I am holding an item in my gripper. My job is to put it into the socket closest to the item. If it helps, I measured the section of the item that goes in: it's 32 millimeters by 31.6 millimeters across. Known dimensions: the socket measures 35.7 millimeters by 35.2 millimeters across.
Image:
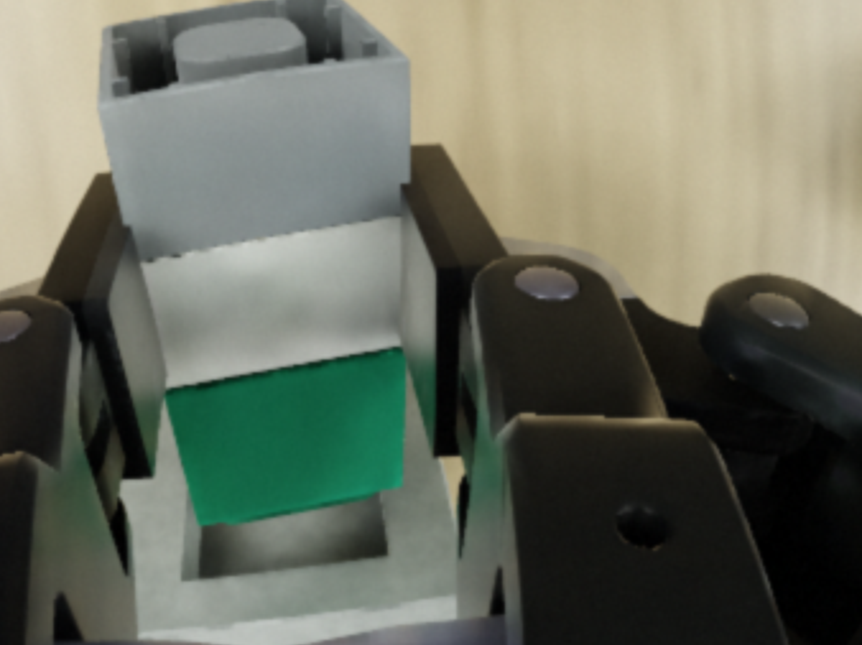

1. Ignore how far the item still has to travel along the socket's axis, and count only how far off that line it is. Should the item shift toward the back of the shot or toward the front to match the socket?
Toward the back
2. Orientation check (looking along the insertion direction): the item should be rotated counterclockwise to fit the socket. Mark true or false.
False
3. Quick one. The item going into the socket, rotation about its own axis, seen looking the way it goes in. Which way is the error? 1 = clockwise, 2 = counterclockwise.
2
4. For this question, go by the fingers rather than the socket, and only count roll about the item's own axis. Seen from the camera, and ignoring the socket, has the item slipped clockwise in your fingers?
No
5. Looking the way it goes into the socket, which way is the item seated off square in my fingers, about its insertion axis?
Counterclockwise
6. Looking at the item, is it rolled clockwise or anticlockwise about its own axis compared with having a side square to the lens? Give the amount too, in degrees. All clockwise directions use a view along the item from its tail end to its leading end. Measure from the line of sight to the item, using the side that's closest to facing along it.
6 degrees anticlockwise
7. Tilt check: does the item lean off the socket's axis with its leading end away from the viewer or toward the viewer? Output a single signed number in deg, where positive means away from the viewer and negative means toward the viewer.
1
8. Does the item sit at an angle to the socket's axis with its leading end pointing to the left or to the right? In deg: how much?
5 degrees left
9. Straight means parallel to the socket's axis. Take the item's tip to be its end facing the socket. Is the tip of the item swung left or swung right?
It's swung left.
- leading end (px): (285, 454)
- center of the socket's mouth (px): (281, 489)
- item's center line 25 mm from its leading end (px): (272, 337)
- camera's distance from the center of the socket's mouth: 14.1 cm
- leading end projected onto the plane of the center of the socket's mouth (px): (295, 494)
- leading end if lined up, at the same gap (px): (270, 448)
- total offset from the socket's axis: 3 mm
